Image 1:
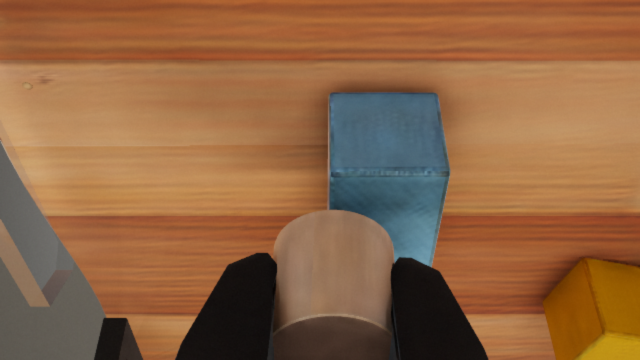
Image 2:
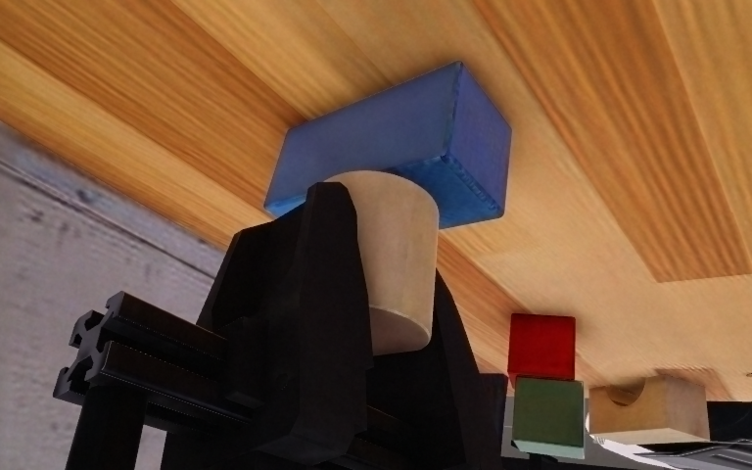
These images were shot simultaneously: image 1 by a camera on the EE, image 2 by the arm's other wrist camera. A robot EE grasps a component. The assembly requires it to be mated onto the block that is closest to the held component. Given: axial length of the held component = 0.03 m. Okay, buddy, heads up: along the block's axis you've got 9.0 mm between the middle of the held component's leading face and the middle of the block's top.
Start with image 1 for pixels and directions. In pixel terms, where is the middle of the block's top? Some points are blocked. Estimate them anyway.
[382, 250]
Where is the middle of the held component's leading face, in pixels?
[333, 250]
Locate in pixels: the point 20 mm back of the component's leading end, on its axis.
[332, 317]
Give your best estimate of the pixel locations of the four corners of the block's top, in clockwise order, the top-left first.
[328, 172], [452, 172], [424, 310], [327, 311]
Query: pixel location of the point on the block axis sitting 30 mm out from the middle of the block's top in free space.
[389, 353]
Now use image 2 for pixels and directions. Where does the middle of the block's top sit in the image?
[375, 214]
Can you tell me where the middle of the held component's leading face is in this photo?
[374, 209]
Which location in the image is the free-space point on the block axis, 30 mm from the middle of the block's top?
[352, 321]
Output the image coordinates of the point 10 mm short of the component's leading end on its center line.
[369, 247]
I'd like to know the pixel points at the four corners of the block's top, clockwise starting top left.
[259, 209], [445, 154], [506, 219], [327, 254]
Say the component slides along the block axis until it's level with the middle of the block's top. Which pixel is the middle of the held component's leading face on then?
[381, 177]
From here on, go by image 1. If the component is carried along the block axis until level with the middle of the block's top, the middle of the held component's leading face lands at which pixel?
[333, 221]
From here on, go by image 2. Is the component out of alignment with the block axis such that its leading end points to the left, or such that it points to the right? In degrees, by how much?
3.1 deg left
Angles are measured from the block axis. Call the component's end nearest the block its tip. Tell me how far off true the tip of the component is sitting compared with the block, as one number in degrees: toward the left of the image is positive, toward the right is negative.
3.1°
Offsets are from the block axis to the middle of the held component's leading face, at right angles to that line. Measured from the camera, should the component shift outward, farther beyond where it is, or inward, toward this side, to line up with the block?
Outward
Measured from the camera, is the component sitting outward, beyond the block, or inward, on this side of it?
Inward
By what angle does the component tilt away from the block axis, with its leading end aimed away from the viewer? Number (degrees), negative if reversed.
+4.8
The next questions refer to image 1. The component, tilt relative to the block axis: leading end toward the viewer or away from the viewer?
Away
